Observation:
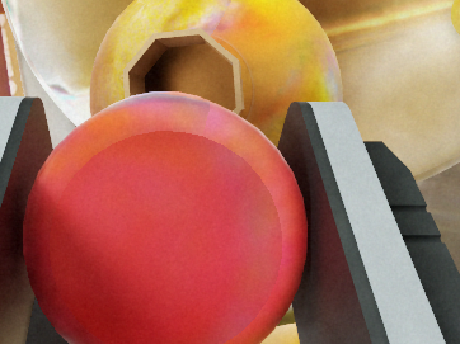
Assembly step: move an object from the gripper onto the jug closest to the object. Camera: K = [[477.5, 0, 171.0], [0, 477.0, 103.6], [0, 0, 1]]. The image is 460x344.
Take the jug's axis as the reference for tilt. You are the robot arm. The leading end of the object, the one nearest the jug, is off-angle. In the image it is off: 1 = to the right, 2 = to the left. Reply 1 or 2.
2
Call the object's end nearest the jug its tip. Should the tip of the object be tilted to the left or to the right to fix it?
The tip should be tilted to the right.
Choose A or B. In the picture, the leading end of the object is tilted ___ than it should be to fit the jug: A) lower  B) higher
B
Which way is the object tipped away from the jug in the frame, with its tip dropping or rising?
rising
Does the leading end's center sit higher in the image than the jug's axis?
No
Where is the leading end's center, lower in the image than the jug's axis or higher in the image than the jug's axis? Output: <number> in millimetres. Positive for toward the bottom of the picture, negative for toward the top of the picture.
19.6
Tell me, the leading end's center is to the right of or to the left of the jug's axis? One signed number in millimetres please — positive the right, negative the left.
3.2
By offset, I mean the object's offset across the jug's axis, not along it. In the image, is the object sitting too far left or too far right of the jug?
Right
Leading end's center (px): (164, 199)
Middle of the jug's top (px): (181, 89)
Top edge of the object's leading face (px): (164, 90)
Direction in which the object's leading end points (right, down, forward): [-0.03, -0.06, 1.00]
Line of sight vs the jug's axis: 10 degrees
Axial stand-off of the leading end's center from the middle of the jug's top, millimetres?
Unclear from nearly end-on: about 28 to 41 mm. A look from the side would settle it.
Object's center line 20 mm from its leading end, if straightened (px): (131, 228)
